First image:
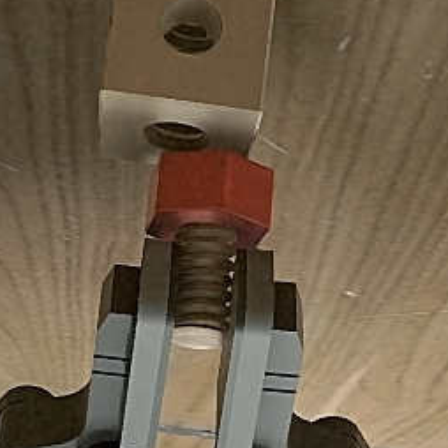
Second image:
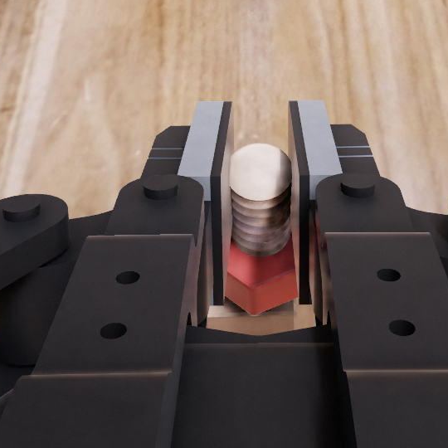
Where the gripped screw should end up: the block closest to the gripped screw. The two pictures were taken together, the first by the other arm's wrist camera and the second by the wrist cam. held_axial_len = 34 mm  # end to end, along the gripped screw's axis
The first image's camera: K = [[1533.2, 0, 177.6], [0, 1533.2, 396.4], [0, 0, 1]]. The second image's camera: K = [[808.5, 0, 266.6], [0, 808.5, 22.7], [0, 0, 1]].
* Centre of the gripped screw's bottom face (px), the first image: (211, 172)
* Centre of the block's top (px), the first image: (175, 137)
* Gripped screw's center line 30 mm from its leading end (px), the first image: (198, 321)
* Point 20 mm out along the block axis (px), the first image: (163, 235)
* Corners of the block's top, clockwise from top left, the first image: (98, 92), (263, 114), (245, 177), (96, 158)
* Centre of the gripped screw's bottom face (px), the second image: (260, 258)
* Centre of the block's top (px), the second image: (225, 249)
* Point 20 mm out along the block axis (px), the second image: (219, 199)
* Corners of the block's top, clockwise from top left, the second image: (162, 192), (292, 188), (297, 314), (151, 317)
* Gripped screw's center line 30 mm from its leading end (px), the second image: (259, 179)
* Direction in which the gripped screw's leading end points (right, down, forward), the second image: [0.00, 0.69, 0.72]
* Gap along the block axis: 4.2 mm
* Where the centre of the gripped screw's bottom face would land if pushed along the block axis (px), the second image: (261, 268)
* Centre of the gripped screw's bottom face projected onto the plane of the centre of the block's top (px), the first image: (214, 152)

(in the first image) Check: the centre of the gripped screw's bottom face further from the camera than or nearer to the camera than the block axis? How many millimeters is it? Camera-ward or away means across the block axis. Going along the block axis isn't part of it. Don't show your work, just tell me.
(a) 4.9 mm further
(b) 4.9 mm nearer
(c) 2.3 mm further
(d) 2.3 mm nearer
a

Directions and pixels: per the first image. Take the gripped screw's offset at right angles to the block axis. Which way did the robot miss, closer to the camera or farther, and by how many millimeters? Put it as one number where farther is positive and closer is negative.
+4.9 mm

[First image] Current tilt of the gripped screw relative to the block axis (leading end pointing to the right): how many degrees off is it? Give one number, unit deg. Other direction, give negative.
-2

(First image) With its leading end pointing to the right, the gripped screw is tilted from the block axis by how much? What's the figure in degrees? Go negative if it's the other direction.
-2

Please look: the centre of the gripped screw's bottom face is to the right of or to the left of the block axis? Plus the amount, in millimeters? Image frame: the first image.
Right, 7.6 mm

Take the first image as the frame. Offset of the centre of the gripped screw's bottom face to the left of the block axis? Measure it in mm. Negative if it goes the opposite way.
-7.6

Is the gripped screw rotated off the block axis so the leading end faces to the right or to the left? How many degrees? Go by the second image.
Left, 1°
